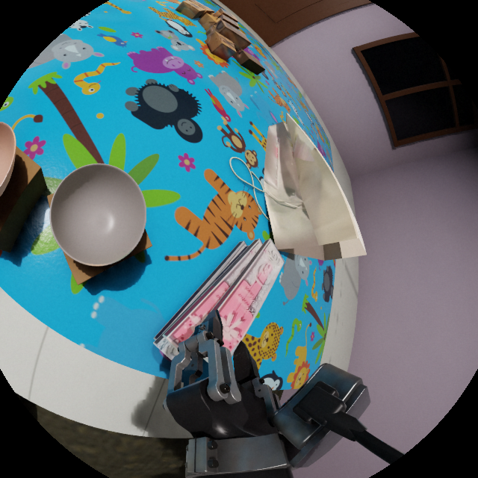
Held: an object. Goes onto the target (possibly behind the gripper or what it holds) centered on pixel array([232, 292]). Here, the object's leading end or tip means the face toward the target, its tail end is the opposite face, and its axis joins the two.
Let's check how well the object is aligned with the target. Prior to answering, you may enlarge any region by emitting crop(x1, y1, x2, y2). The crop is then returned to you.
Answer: crop(70, 190, 320, 440)
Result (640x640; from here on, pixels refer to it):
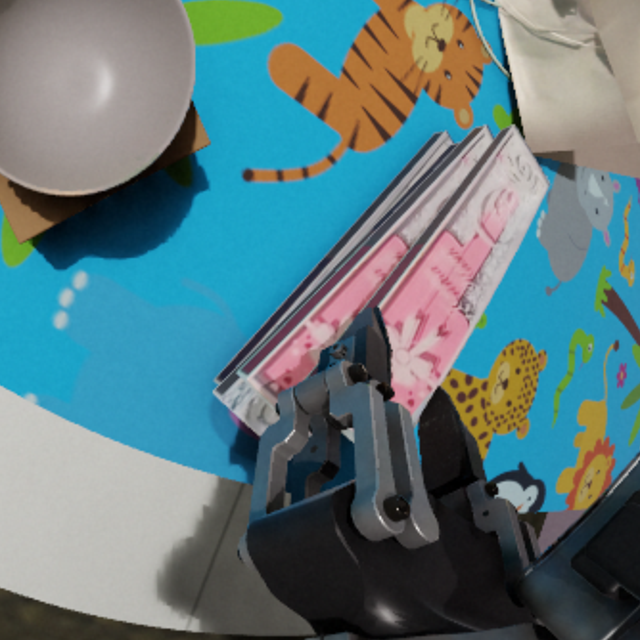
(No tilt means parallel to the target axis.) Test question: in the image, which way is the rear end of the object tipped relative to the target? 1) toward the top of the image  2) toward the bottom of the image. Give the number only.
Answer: 1
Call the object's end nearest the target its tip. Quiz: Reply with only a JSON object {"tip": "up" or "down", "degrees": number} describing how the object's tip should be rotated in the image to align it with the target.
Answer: {"tip": "up", "degrees": 10}
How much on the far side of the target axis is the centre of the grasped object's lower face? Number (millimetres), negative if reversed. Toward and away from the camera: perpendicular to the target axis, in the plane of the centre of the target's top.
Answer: 9.9
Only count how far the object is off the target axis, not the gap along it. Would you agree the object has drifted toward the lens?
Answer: No
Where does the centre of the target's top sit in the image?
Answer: (416, 263)
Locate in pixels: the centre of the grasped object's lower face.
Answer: (451, 263)
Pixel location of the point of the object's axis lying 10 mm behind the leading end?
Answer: (466, 261)
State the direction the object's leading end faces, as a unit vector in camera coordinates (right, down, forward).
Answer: [-0.70, 0.33, 0.63]
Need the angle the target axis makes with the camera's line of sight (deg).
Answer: 44 degrees
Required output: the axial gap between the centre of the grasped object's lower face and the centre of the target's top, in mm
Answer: 15.1 mm
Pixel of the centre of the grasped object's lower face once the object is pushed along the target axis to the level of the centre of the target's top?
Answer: (430, 262)
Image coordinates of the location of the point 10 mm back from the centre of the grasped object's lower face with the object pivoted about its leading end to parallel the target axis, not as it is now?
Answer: (466, 264)
